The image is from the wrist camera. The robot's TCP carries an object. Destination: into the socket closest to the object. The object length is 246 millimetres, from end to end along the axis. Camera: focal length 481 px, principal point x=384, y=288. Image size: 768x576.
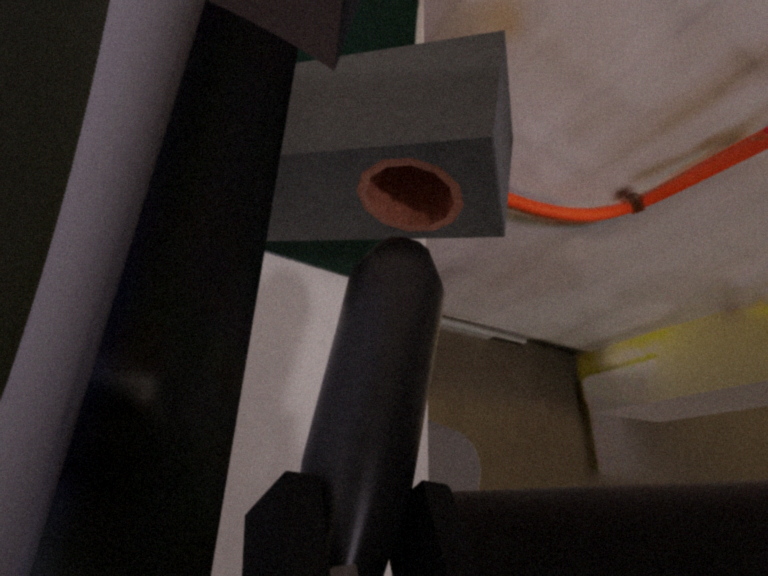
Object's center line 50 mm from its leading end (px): x=360, y=455

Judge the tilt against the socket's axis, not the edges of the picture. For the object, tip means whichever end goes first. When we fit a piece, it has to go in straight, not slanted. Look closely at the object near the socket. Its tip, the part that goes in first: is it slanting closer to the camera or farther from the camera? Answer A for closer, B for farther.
A

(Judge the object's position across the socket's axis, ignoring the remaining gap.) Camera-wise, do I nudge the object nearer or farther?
farther
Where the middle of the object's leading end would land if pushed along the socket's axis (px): x=416, y=194
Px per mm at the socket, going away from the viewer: 2.4
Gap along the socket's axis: 20 mm
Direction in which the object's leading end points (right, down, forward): [0.20, -0.86, 0.47]
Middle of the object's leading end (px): x=403, y=252
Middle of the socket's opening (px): x=409, y=198
